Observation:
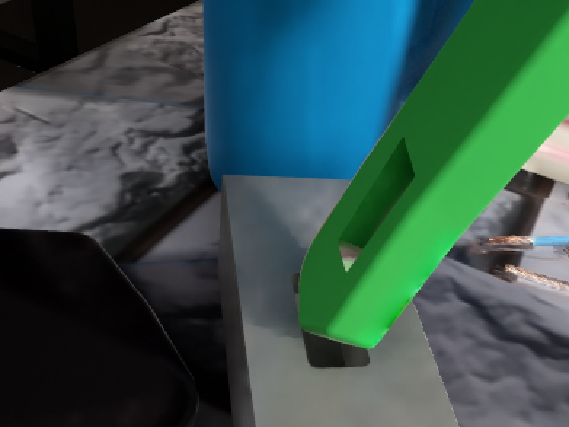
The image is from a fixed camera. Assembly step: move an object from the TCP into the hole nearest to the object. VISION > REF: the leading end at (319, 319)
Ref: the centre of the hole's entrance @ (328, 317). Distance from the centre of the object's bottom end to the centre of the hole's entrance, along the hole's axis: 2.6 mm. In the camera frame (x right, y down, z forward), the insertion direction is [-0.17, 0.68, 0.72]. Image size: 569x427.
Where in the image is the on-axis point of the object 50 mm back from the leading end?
(485, 99)
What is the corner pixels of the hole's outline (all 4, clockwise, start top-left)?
(289, 272), (345, 272), (372, 366), (309, 368)
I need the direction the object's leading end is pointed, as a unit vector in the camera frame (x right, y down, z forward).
[-0.51, 0.62, 0.60]
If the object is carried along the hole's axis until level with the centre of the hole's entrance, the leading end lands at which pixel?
(317, 329)
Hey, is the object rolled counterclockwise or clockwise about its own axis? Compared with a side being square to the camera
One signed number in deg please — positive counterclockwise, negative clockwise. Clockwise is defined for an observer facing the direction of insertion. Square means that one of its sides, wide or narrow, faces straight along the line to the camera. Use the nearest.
30.3
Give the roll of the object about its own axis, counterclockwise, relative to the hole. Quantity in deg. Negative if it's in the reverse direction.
-3.8
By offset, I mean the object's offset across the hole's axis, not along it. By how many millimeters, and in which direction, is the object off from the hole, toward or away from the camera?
4 mm toward the camera
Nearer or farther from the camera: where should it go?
farther
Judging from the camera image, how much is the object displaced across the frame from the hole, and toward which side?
2 mm toward the left
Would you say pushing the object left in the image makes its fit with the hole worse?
Yes
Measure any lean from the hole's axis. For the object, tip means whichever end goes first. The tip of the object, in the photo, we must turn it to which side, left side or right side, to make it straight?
right
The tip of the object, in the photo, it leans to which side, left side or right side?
left
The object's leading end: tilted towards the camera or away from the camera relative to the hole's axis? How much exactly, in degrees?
towards, 4.7°
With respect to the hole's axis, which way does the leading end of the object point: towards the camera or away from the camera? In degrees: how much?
towards, 4.7°
